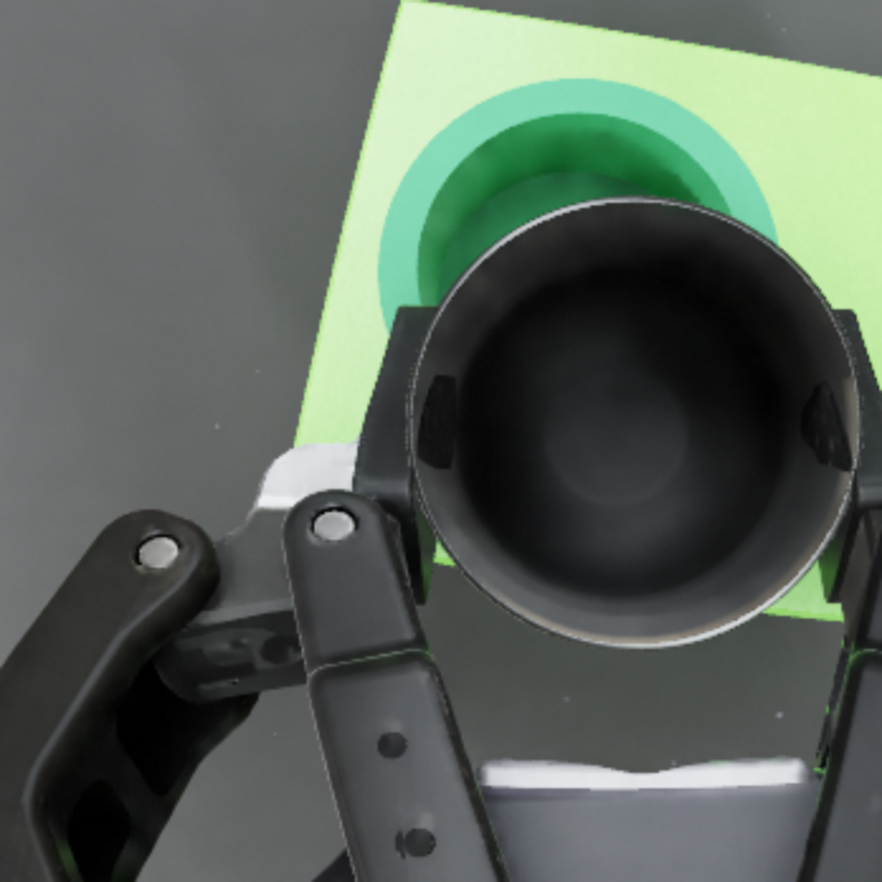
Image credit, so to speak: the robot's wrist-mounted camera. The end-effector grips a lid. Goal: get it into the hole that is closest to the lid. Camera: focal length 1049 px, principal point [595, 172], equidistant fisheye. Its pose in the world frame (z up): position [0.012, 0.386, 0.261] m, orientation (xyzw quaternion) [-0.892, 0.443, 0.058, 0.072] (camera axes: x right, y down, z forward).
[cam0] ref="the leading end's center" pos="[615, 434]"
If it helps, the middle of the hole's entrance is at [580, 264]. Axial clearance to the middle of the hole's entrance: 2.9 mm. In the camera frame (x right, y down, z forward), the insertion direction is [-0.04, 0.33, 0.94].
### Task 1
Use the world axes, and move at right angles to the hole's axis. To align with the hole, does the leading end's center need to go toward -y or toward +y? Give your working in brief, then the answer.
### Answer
Move to the right ≈ -5.8 mm, along [0.59, -0.78, -0.20]
Move toward the bottom of the picture ≈ -29.7 mm, along [-0.74, -0.62, 0.26]
y: -5.8 × -0.78 + -29.7 × -0.62 = 22.9 mm
Answer: +y

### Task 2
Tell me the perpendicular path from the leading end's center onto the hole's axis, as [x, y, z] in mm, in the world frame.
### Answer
[18.5, 23.1, -6.4]

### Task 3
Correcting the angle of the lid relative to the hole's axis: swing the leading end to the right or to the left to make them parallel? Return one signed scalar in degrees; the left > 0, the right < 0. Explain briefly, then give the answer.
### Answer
Leading end at [615, 434]
50 mm back along its center line: [636, 422]
If it were straight, that would be at [640, 396]
The difference has a component of 4.2 px to the left
At about 8.51 px/mm, that's 4.2 / 8.51 = 0.5 mm
Its tail end leans asin(0.5 / 50) = 1° that way, so its leading end points to the right
Answer: 1

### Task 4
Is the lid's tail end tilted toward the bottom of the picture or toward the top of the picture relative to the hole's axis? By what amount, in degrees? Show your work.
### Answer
Leading end at [615, 434]
50 mm back along its center line: [636, 422]
If it were straight, that would be at [640, 396]
The difference has a component of 25.4 px toward the bottom of the picture
At about 8.41 px/mm, that's 25.4 / 8.41 = 3.0 mm
Its tail end leans asin(3.0 / 50) = 3° that way, so its leading end points toward the top of the picture
Answer: Down, 3 degrees

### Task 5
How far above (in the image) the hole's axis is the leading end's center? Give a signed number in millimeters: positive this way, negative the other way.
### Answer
-29.7

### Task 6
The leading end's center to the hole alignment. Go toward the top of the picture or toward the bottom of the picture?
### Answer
Up

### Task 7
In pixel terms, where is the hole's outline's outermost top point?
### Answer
[581, 112]

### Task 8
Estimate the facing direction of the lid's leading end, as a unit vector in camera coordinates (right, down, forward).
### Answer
[-0.03, 0.28, 0.96]

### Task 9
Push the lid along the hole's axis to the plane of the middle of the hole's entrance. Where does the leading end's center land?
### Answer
[614, 436]
